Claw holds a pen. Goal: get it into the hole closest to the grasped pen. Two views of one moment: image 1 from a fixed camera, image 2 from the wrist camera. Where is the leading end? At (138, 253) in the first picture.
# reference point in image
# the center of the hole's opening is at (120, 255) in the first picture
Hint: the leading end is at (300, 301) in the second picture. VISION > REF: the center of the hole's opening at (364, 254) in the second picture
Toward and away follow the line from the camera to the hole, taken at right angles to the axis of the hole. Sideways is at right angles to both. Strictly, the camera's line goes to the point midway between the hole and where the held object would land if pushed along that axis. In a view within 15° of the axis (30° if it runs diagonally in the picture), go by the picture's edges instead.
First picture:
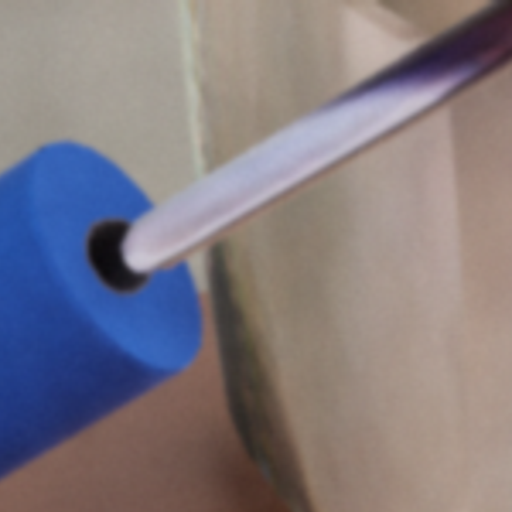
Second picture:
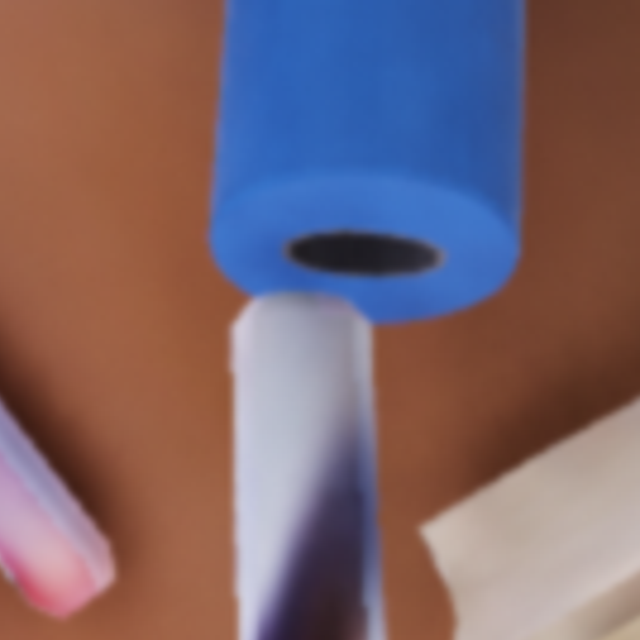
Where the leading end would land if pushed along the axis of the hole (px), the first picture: (104, 274)
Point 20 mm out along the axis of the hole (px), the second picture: (351, 540)
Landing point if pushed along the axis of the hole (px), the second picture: (302, 255)
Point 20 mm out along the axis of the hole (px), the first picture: (323, 127)
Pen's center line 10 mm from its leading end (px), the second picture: (304, 443)
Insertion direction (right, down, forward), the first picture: [-0.78, 0.42, 0.46]
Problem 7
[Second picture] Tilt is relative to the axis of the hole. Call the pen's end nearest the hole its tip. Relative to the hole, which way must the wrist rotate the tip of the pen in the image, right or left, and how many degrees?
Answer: Right, 4 degrees
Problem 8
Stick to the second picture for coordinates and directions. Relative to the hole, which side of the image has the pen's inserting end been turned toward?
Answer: Left
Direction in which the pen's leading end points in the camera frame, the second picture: [-0.02, -0.94, 0.33]
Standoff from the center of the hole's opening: 3.4 mm
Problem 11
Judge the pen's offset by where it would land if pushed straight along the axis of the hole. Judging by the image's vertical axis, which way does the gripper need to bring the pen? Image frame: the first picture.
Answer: Up
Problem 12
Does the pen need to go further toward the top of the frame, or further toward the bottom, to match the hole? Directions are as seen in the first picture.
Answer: Further toward the top
